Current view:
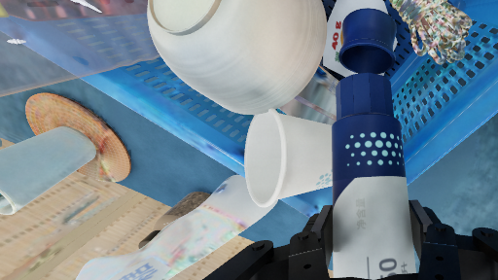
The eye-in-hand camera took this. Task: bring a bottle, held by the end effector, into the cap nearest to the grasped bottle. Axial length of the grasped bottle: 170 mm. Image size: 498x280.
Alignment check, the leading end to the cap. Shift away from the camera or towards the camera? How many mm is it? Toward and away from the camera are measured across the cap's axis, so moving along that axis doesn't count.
Away, 13.7 mm
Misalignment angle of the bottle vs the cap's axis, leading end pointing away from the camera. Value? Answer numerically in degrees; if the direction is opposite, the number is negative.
4
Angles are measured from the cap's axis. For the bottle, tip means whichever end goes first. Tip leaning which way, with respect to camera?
Away from the camera.
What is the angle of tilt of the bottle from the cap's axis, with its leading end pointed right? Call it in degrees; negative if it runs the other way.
-7
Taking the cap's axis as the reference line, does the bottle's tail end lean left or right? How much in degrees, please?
Right, 7°
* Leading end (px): (363, 87)
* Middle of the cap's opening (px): (366, 61)
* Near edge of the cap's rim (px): (368, 45)
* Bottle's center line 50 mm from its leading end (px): (367, 152)
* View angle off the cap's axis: 58°
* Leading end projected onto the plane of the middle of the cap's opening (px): (366, 51)
